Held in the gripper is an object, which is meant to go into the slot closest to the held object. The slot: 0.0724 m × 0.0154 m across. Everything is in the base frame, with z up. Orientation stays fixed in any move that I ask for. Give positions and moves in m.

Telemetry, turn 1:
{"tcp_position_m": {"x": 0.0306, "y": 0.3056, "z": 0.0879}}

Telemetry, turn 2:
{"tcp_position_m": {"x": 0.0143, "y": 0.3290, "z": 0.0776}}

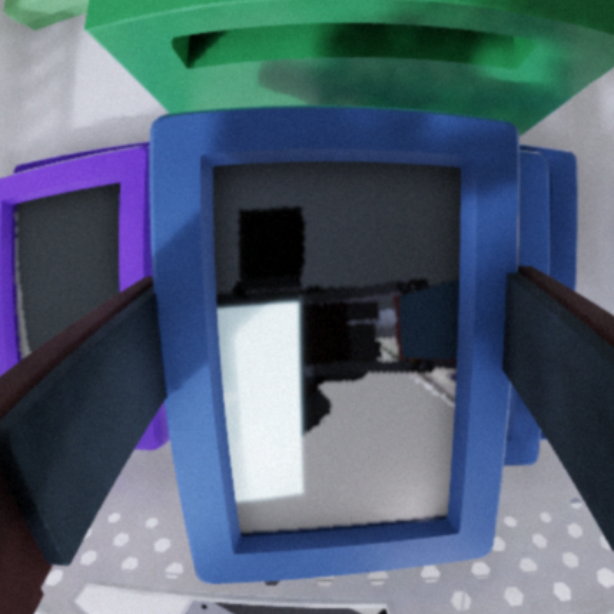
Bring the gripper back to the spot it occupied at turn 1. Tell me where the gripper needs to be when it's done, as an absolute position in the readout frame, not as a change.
{"x": 0.0306, "y": 0.3056, "z": 0.0879}
